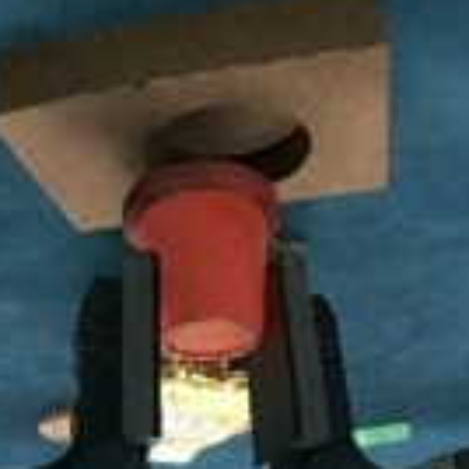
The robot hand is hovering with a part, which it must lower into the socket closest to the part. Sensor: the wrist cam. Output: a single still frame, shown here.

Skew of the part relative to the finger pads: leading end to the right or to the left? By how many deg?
0°
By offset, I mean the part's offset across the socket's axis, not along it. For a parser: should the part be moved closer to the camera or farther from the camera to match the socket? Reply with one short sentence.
It should be moved closer to the camera.
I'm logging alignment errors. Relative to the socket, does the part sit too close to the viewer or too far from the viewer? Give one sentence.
It sits too far from the viewer.
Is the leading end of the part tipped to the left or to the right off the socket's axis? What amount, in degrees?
left, 1°
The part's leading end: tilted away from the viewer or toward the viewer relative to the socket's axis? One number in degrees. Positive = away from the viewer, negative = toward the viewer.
6
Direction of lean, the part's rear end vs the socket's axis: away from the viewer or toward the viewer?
toward
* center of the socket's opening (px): (227, 153)
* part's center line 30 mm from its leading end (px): (209, 338)
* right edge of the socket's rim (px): (311, 148)
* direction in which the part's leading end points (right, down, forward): [-0.06, -0.85, 0.52]
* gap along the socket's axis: 9.3 mm
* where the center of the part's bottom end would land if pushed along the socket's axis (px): (198, 169)
